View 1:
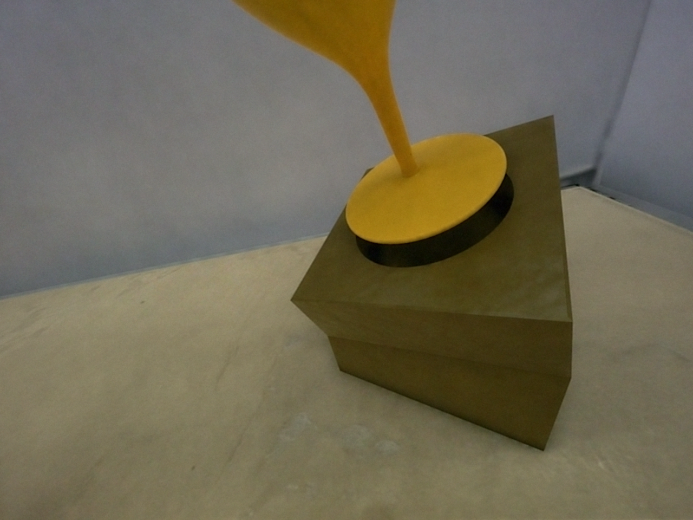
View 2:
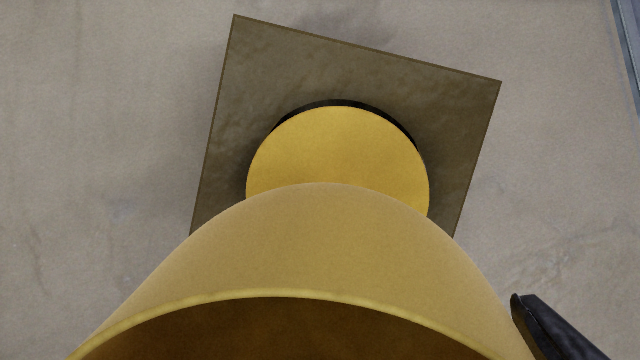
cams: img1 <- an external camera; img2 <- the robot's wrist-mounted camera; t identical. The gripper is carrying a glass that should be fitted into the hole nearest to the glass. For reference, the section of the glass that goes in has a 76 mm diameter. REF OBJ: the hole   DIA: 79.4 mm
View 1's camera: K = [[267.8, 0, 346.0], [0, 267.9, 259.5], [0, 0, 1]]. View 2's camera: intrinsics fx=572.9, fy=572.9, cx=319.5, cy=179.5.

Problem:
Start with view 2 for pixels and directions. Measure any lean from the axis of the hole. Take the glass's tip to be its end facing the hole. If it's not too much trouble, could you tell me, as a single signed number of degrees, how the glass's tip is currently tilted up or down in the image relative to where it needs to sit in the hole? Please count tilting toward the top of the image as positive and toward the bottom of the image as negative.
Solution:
+3.4°
